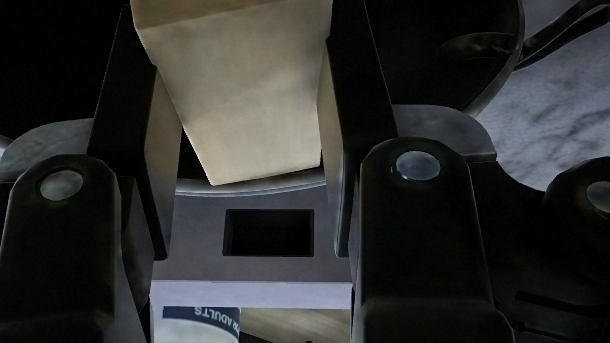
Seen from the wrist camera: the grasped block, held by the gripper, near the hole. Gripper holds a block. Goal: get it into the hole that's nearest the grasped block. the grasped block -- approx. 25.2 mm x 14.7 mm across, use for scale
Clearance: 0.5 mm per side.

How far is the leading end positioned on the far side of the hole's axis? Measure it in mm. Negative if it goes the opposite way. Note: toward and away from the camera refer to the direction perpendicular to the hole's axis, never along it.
-11.9
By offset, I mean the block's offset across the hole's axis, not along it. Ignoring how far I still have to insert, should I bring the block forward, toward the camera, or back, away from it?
I should bring it back.
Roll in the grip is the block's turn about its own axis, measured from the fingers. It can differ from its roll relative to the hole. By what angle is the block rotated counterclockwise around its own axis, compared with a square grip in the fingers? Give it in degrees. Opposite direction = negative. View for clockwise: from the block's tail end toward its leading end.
9
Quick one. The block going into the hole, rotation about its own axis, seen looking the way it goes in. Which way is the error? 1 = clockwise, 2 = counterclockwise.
2
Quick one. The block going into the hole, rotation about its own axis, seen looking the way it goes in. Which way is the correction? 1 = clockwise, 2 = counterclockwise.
1
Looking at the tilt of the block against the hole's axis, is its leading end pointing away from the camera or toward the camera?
away
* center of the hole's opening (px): [268, 232]
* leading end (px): [260, 147]
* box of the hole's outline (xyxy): [226, 211, 310, 254]
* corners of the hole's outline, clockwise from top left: [229, 211], [310, 211], [309, 254], [226, 254]
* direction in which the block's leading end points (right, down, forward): [0.07, 0.22, 0.97]
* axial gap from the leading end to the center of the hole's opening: 62.4 mm
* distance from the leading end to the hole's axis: 11.9 mm
